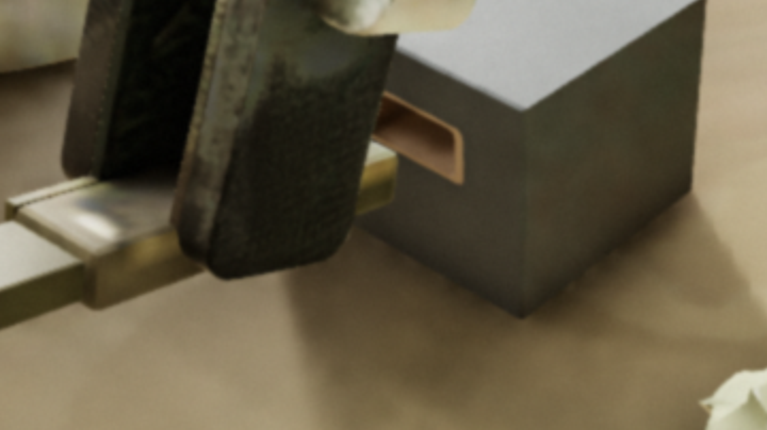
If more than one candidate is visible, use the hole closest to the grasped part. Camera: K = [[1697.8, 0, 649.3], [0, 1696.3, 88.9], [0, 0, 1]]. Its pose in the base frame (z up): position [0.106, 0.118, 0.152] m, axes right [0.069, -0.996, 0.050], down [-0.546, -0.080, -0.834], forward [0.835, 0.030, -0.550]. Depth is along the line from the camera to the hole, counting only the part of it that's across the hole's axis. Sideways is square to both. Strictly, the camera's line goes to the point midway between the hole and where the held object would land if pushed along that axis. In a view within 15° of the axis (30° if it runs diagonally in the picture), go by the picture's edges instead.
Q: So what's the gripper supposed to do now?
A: Swing the grasped part's rear end 10° down in the image and 9° away from the camera, pivoting on its leading end. Twist it 3° clockwise, as seen from its rear end. Move the grasped part 1 mm down in the image and 7 mm away from the camera. Then guide it straight in.

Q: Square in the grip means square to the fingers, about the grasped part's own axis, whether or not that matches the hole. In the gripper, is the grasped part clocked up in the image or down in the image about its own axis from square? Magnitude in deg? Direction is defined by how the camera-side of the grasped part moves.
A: up, 3°

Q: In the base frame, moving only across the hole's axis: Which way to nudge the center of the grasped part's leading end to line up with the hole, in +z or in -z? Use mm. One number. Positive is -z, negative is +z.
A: +6

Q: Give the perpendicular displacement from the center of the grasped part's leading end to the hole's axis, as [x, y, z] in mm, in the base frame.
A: [2.4, 3.7, -5.9]

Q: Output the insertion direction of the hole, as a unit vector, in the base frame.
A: [0.84, -0.55, 0.00]

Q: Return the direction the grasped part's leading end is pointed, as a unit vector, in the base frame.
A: [0.81, -0.54, -0.23]

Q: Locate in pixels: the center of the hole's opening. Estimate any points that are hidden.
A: (410, 131)

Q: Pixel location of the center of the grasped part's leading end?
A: (354, 155)

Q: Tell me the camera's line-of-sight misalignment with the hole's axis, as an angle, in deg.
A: 55°

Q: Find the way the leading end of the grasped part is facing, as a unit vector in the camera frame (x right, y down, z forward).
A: [0.58, -0.21, 0.79]

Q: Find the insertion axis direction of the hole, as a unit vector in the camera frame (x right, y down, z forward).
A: [0.60, -0.41, 0.68]

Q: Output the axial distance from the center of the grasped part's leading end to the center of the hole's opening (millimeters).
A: 14 mm

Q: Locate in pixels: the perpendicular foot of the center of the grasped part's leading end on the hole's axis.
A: (331, 179)

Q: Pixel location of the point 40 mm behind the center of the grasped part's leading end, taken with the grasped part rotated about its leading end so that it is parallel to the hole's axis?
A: (85, 318)
